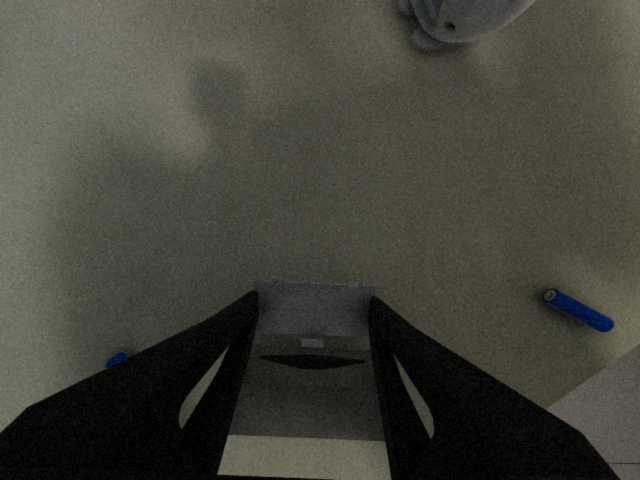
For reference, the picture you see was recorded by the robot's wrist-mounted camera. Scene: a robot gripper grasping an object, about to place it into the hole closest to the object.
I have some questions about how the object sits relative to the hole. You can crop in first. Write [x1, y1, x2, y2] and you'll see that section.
[210, 240, 450, 480]
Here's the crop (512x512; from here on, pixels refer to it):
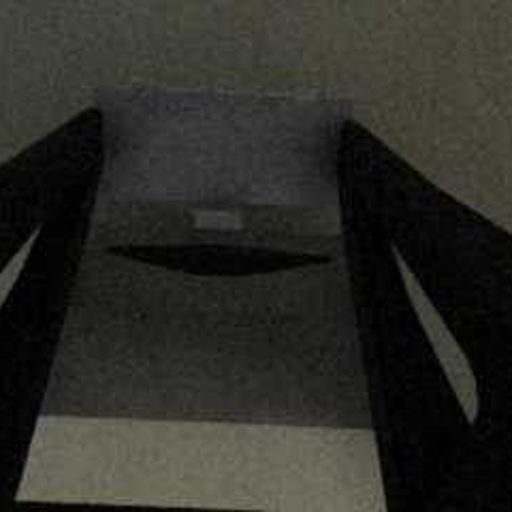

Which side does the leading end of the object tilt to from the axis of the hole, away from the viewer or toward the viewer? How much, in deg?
Away, 5 deg

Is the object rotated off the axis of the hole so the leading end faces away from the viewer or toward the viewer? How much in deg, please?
Away, 5 deg

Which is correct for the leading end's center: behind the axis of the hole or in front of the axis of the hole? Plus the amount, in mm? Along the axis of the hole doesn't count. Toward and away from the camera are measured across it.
In front, 10.1 mm
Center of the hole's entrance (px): (217, 259)
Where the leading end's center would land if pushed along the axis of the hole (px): (215, 290)
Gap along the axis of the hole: 21.3 mm
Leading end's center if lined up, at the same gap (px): (220, 194)
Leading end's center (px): (218, 221)
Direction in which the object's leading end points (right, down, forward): [-0.04, 0.93, 0.36]
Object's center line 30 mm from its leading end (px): (222, 118)
